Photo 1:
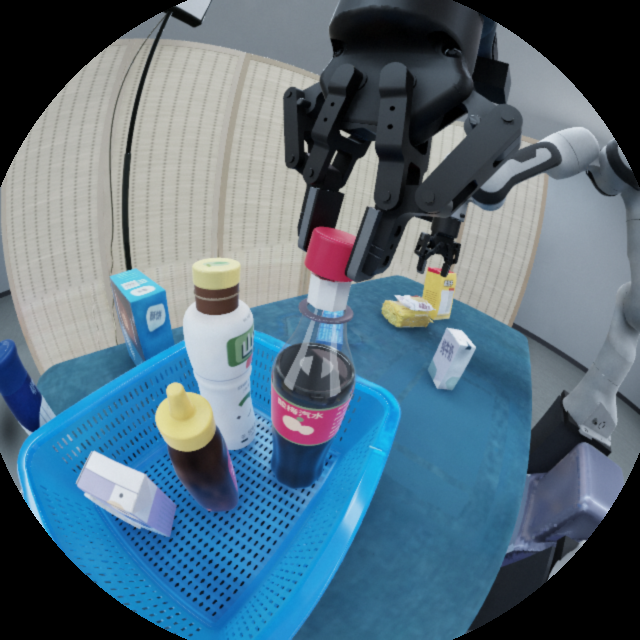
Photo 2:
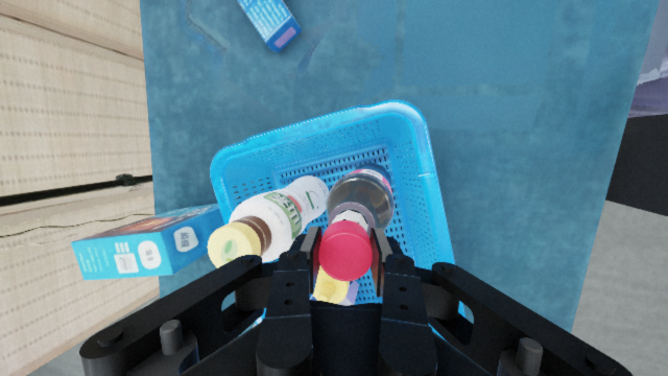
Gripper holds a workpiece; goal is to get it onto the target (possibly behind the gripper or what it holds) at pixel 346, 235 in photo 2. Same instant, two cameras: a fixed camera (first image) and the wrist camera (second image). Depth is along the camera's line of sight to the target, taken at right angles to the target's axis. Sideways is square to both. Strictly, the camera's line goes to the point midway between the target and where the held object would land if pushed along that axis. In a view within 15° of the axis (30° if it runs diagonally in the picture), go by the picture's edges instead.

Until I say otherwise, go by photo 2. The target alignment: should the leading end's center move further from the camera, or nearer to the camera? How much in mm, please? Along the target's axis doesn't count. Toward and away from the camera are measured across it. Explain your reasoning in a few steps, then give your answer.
Photo 2: leading end at [345, 243], target at [346, 235]
Photo 1: leading end at [330, 268], target at [332, 275]
Let g be the gap along the axis, d the offset away from photo 2's camera, and s the offset to the right in photo 2
s ≈ 1.5 mm
In photo 2 it looks 4.6 mm out along the axis: 0.38 g + 0.93 d - 0.01 s = 4.6
In photo 1 it looks 3.4 mm out along the axis: 0.96 g - 0.16 d - 0.24 s = 3.4
Solving: g = 4.4 mm, d = 3.1 mm
=> 3.1 mm nearer
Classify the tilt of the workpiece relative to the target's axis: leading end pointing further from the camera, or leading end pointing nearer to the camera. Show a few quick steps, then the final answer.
Leading end at [345, 243]
20 mm back along its center line: [345, 257]
If it were straight, that would be at [339, 257]
The difference has a component of 2.2 px nearer to the camera
At about 1.67 px/mm, that's 2.2 / 1.67 = 1.3 mm
Its tail end leans asin(1.3 / 20) = 4° that way, so its leading end points further from the camera
=> further
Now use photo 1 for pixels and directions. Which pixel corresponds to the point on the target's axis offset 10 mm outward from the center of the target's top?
[335, 258]
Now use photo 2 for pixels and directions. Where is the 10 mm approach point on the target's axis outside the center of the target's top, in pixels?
[343, 241]
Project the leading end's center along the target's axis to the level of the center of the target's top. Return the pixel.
[346, 240]
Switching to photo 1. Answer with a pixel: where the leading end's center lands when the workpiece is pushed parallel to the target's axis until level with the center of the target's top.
[328, 276]
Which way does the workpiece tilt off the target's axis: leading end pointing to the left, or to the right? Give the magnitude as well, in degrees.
8 degrees left
